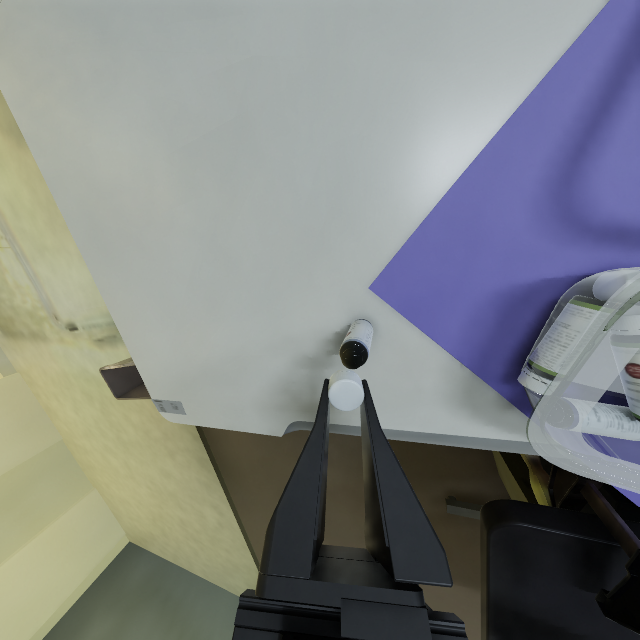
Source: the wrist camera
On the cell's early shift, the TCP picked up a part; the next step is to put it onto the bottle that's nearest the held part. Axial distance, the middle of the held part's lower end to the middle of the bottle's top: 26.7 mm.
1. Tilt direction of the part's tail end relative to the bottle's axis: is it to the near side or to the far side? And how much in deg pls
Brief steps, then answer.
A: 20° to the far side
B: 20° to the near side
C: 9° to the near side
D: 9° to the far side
Leading end at [345, 383]
10 mm back along its center line: [345, 392]
If it were straight, that would be at [341, 393]
The difference has a component of 2.0 px to the near side
At about 1.33 px/mm, that's 2.0 / 1.33 = 1.5 mm
Its tail end leans asin(1.5 / 10) = 9° that way, so its leading end points to the far side
=> C
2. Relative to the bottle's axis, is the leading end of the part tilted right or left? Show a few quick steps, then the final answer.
Leading end at [345, 383]
10 mm back along its center line: [345, 392]
If it were straight, that would be at [341, 393]
The difference has a component of 3.5 px right
At about 1.7 px/mm, that's 3.5 / 1.7 = 2.1 mm
Its tail end leans asin(2.1 / 10) = 12° that way, so its leading end points left
=> left
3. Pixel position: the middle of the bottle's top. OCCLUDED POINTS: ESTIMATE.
[351, 360]
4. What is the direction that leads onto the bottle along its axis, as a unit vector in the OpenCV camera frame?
[0.31, -0.31, 0.90]
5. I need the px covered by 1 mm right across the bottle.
1.3
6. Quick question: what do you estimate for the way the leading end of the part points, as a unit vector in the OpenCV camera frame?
[0.08, -0.23, 0.97]
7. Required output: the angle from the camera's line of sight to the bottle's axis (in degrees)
31°
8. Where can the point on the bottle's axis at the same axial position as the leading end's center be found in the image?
[344, 380]
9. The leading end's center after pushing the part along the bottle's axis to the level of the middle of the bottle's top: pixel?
[351, 363]
